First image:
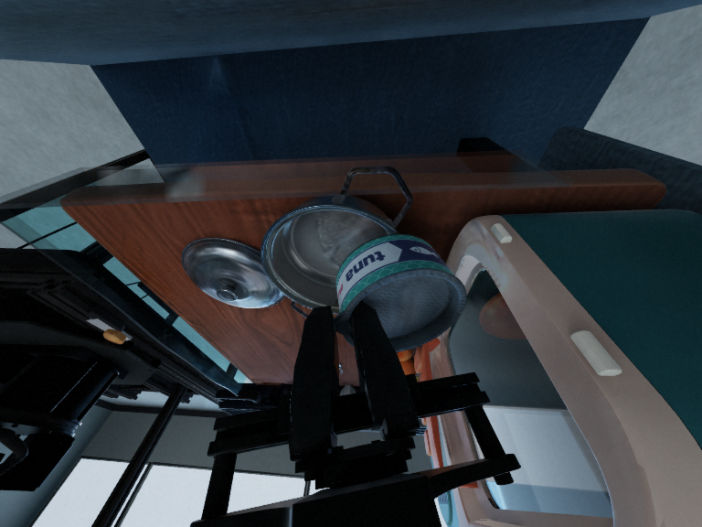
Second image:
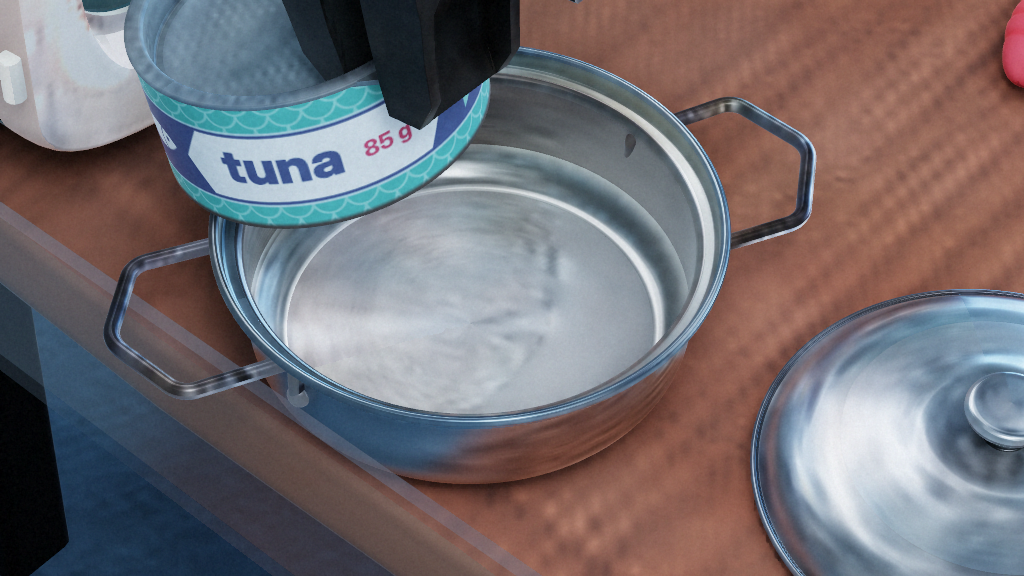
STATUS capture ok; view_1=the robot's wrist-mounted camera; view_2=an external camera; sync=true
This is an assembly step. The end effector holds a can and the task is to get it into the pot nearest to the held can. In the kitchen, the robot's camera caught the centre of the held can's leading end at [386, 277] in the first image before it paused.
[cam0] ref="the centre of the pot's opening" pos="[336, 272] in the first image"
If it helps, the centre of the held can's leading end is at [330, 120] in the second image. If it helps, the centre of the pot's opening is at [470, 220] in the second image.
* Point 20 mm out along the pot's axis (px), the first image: [332, 296]
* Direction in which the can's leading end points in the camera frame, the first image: [-0.16, -0.61, 0.78]
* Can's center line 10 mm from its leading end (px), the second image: [318, 81]
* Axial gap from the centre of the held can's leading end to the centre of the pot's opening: 7.8 mm
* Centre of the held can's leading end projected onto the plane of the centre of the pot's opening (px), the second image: [332, 148]
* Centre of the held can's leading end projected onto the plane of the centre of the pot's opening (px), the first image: [386, 269]

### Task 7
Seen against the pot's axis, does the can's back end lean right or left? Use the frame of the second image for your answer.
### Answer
Left

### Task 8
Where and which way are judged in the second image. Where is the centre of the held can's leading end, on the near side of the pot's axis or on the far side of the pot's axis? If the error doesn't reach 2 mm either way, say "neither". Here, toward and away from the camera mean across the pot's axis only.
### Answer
Far side

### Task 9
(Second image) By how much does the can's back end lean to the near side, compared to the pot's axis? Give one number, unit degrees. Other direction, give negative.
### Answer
-6

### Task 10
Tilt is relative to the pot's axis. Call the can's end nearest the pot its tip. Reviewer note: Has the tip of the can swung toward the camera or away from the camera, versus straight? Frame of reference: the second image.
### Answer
The tip has swung 6° toward the camera.
